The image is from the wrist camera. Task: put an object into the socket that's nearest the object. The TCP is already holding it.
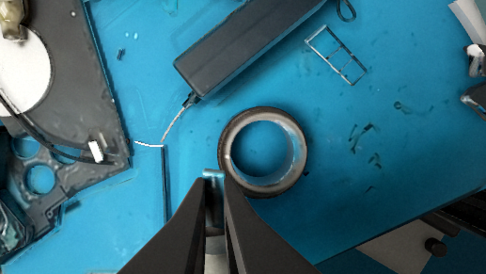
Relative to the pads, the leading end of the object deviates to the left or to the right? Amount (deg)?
0 degrees
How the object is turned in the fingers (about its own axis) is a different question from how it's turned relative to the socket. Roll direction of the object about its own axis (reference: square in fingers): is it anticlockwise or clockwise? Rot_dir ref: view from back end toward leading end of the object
clockwise
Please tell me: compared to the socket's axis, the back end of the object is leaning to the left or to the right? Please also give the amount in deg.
right, 5 degrees
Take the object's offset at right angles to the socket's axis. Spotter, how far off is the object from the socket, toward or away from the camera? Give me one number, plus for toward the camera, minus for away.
+2.0 mm
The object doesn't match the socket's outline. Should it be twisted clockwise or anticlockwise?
anticlockwise
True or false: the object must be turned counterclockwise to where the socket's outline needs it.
True
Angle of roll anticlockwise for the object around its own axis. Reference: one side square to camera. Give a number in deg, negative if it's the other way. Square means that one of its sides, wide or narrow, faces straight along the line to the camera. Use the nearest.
-16
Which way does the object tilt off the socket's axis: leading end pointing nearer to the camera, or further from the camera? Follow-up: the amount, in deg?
further, 4 degrees
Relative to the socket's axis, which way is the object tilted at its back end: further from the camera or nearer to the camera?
nearer
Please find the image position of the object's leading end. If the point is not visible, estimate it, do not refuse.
[215, 224]
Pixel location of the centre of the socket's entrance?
[216, 230]
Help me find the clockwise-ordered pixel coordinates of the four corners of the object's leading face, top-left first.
[206, 219], [226, 223], [224, 230], [203, 226]
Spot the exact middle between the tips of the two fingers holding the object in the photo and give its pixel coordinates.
[214, 188]
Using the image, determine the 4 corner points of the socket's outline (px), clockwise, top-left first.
[204, 226], [228, 224], [229, 234], [204, 237]
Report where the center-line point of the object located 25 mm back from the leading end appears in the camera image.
[213, 179]
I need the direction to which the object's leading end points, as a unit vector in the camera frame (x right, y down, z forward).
[0.02, 0.90, 0.45]
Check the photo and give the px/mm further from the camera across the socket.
1.7
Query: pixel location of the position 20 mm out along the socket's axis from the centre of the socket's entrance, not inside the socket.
[211, 195]
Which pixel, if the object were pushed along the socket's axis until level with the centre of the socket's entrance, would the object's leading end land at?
[216, 234]
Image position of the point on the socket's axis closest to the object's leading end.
[215, 221]
